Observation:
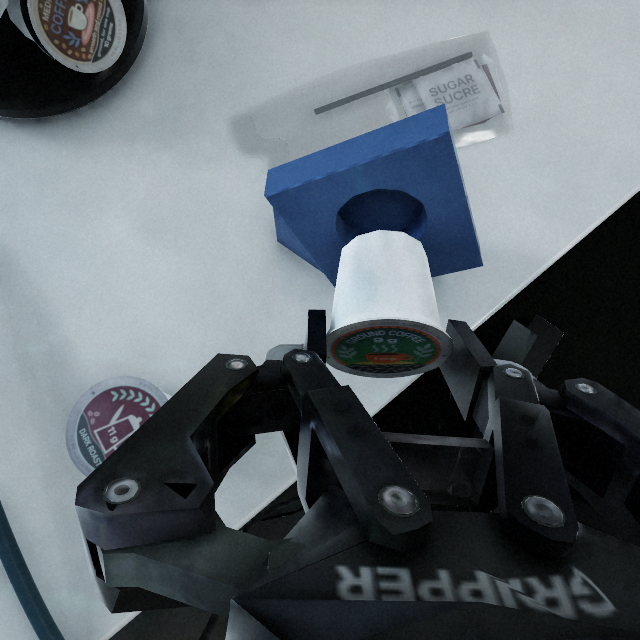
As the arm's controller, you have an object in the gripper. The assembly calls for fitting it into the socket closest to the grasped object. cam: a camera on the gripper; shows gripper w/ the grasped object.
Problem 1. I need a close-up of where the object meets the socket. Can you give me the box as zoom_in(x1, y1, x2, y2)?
zoom_in(250, 170, 510, 430)
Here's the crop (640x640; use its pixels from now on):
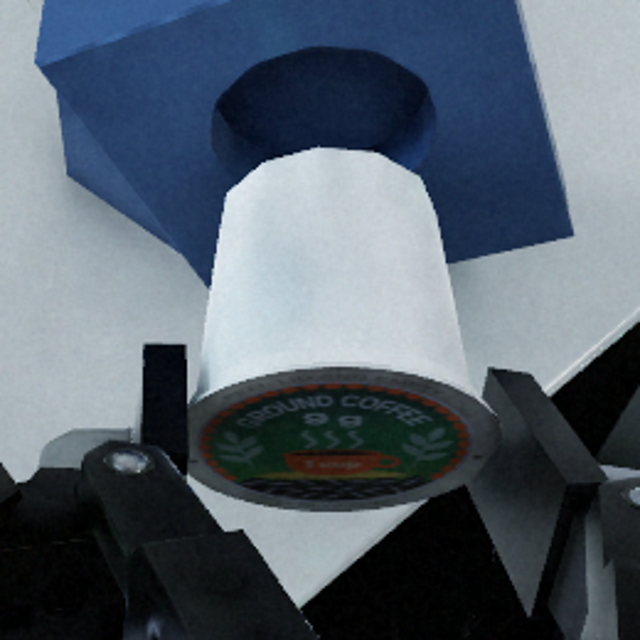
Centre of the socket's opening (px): (321, 132)
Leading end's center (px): (325, 216)
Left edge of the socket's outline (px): (208, 139)
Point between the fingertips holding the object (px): (324, 404)
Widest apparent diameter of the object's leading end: 214 px
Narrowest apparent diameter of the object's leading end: 132 px
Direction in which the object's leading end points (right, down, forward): [0.05, -0.86, 0.50]
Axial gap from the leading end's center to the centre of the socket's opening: 12.7 mm
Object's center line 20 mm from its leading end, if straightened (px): (328, 311)
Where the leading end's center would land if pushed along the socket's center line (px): (323, 161)

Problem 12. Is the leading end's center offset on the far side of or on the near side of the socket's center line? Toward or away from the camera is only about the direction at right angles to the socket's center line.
Far side

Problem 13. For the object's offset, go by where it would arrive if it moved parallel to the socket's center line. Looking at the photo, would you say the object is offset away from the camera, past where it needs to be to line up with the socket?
Yes
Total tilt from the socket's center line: 0 deg
